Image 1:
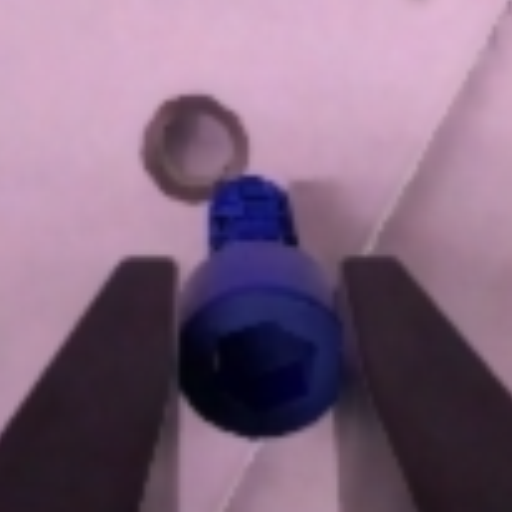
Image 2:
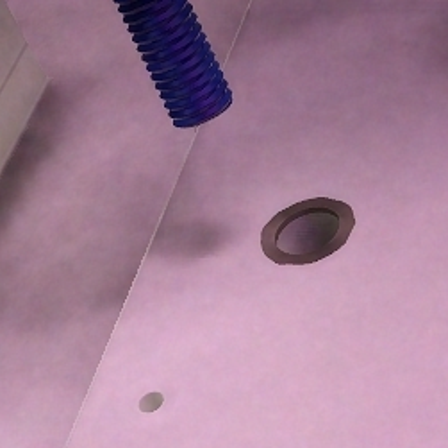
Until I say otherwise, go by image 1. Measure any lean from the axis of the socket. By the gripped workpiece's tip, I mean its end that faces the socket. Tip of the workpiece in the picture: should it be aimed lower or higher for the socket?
lower
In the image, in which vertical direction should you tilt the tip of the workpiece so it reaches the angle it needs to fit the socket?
Down
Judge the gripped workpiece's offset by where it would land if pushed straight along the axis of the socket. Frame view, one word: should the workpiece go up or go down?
up
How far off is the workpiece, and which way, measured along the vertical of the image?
3.9 mm toward the bottom
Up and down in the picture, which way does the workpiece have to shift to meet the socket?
Up
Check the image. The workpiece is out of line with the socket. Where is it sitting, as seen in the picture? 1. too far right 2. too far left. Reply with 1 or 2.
1
